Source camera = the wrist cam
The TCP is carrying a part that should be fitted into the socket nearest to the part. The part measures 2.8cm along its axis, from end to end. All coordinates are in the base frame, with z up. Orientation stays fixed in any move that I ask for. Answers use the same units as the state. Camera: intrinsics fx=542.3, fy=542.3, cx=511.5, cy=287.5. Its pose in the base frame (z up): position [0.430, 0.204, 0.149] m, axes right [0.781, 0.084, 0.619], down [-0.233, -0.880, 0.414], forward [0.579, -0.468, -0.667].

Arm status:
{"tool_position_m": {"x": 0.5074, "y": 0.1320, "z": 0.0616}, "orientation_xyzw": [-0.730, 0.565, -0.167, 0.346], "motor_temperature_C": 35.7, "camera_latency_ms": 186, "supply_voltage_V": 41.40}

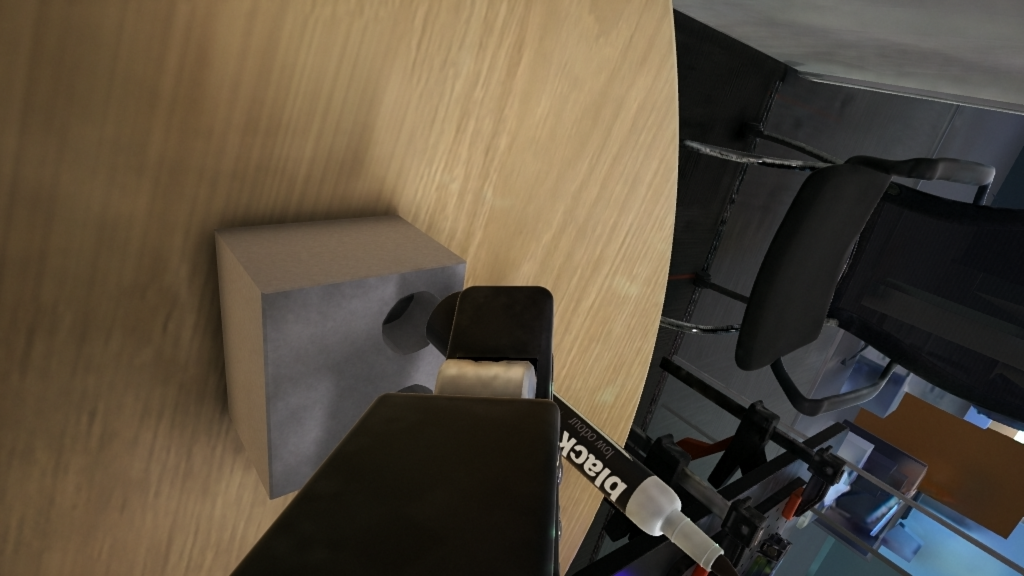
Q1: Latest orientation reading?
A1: [-0.730, 0.565, -0.167, 0.346]
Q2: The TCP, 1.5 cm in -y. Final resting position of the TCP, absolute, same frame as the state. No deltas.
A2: {"x": 0.5074, "y": 0.1170, "z": 0.0616}
